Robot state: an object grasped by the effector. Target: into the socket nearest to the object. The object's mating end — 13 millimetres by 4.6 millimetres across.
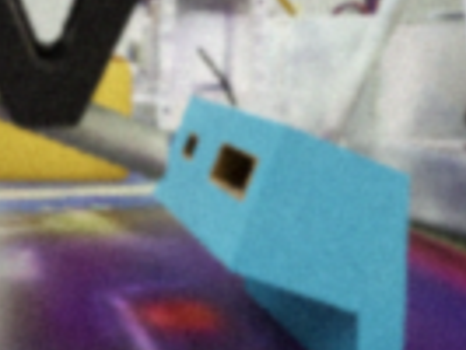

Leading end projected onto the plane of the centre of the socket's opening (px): (224, 179)

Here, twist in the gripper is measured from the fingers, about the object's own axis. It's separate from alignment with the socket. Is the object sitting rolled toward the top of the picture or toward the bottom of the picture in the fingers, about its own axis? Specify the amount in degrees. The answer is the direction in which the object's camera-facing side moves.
Can't tell exactly from this view: probably between 22.0° down and 53.0° down. A closer look or another angle would help.

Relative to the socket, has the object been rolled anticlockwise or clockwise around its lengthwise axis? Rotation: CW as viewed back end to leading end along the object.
Clockwise
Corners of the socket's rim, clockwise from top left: (223, 143), (256, 159), (241, 199), (210, 178)
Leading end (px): (163, 156)
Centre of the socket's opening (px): (231, 169)

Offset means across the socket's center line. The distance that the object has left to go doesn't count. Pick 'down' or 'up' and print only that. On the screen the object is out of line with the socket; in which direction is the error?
down

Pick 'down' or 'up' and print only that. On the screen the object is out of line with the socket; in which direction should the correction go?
up

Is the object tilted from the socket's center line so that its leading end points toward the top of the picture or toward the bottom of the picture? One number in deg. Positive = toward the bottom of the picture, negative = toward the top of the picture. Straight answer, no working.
1.1
